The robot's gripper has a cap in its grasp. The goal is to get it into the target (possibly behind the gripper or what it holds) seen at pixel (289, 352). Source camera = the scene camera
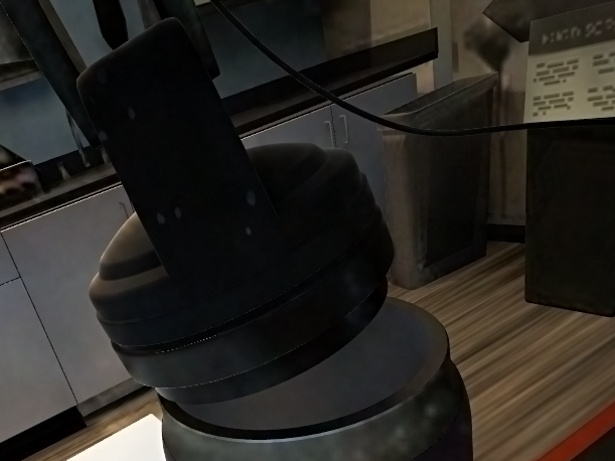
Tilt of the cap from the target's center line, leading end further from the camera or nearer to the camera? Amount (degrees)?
nearer, 1°

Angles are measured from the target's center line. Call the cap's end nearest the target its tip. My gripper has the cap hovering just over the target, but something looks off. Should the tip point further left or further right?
Further left.

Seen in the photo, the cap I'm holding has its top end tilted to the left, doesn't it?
Yes

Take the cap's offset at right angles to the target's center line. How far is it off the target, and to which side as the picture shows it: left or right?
6 mm to the left

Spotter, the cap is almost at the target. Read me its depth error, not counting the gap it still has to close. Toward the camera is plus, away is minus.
-5 mm

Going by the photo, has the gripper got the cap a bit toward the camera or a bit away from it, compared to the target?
A bit away from the camera, 5 mm.

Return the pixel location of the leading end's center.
(260, 325)

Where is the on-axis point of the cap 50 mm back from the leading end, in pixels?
(177, 157)

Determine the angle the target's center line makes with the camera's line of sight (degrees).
62°

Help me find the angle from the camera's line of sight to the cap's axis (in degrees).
67°

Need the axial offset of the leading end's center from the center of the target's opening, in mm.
8 mm

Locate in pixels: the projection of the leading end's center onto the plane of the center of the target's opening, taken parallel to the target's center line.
(265, 348)

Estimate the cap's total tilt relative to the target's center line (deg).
12°
